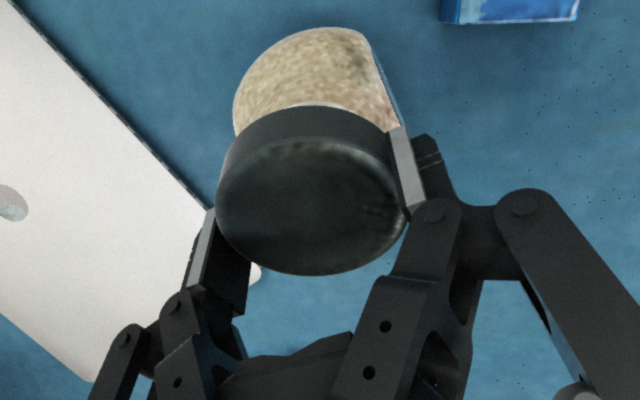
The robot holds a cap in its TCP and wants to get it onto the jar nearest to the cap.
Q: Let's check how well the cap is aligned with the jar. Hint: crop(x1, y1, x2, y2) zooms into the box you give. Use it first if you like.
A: crop(170, 50, 470, 350)
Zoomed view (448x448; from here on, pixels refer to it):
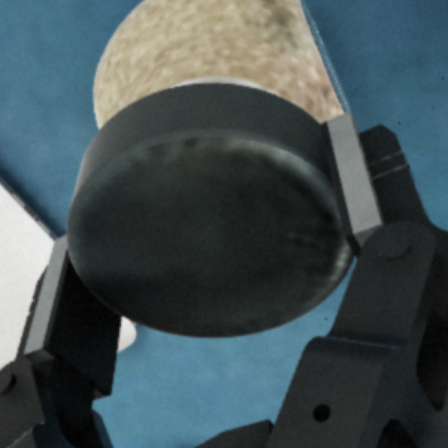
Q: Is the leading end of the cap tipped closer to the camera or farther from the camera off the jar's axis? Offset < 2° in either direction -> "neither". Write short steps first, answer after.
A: Leading end at (213, 199)
10 mm back along its center line: (213, 227)
If it were straight, that would be at (207, 215)
The difference has a component of 9.8 px farther from the camera
At about 3.82 px/mm, that's 9.8 / 3.82 = 2.6 mm
Its rear end leans asin(2.6 / 10) = 15° that way, so its leading end points closer to the camera
So: Closer
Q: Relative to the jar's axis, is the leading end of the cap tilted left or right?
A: Left
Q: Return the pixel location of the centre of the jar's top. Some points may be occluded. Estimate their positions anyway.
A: (220, 178)
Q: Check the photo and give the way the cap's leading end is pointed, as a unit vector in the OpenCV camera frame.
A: [-0.01, -0.69, 0.72]
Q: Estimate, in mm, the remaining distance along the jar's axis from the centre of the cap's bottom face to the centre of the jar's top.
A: 13.5 mm
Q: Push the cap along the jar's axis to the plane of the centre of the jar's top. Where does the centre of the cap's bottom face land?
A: (219, 179)
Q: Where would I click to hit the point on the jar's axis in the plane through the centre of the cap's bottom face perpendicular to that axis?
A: (213, 197)
